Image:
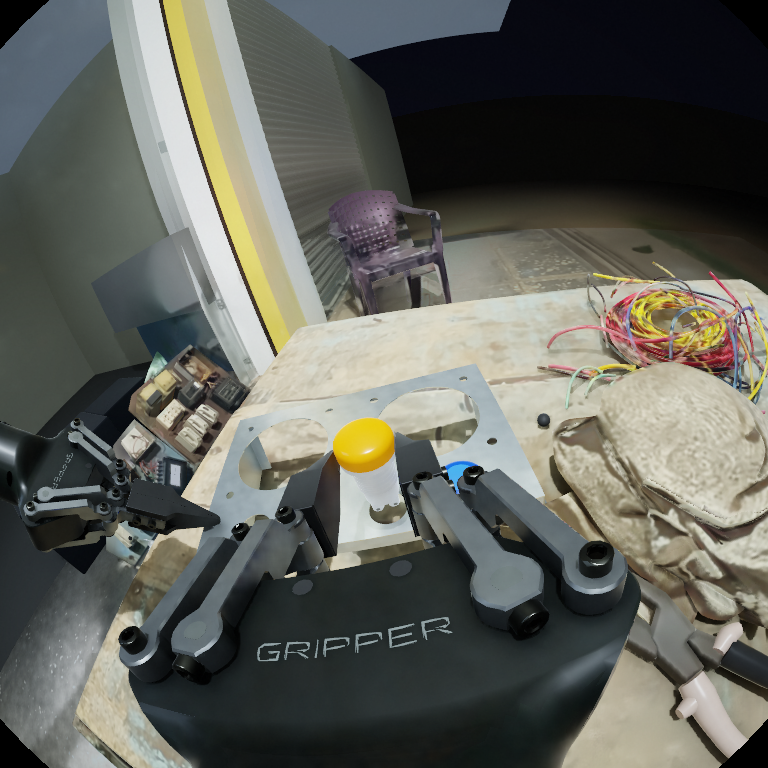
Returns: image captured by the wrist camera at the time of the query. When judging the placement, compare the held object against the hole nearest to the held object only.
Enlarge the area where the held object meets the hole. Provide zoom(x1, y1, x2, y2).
zoom(340, 410, 460, 530)
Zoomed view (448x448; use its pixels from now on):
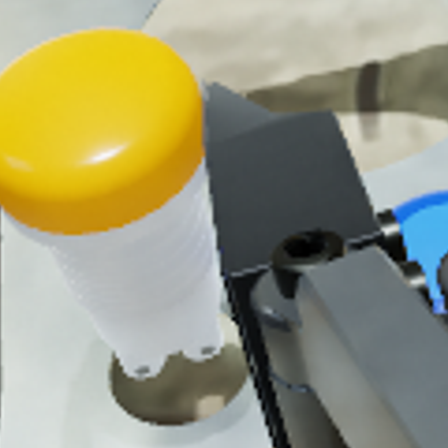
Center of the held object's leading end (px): [170, 340]
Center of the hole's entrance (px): [179, 364]
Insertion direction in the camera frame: [0.23, 0.80, 0.55]
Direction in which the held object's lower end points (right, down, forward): [0.22, 0.79, 0.57]
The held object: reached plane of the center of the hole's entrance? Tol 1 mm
No
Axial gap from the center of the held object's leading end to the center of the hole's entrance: 8.1 mm
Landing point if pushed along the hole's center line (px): [183, 372]
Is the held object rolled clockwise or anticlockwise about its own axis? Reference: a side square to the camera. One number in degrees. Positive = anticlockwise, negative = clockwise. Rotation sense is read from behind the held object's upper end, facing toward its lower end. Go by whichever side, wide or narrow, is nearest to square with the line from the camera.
-4
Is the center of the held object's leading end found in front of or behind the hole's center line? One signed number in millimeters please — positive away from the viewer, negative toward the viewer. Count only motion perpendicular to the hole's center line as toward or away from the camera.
-1.6
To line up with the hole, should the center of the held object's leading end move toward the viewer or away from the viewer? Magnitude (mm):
Away, 1.6 mm
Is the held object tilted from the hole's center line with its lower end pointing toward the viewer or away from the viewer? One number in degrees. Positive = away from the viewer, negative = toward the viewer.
1
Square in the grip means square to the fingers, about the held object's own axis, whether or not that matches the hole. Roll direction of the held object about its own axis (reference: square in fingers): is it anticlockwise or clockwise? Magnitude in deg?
Anticlockwise, 4°
